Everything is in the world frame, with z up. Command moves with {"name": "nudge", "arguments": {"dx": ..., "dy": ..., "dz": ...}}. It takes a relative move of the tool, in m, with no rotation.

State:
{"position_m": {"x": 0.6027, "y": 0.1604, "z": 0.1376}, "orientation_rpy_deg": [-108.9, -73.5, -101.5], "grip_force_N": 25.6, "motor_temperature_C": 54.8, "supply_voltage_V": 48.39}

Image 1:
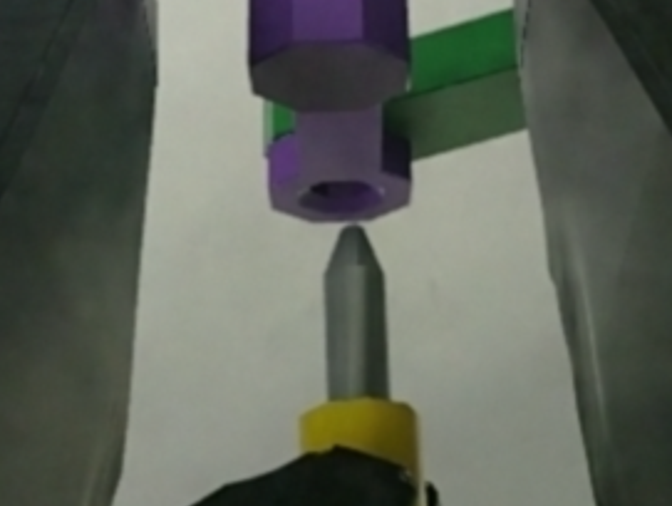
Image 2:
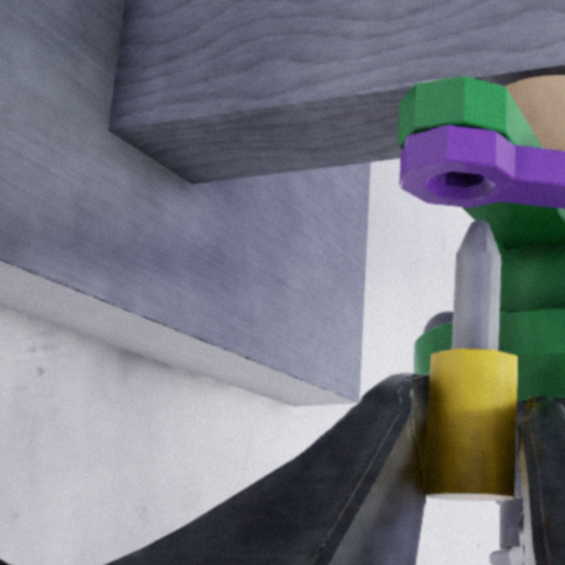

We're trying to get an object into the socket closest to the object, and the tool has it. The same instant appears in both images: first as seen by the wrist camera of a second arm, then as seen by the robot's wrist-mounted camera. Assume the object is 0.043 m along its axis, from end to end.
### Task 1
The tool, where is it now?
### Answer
{"x": 0.6027, "y": 0.1604, "z": 0.1376}
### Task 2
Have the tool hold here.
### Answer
{"name": "nudge", "arguments": {"dx": 0.0000, "dy": 0.0000, "dz": 0.0000}}
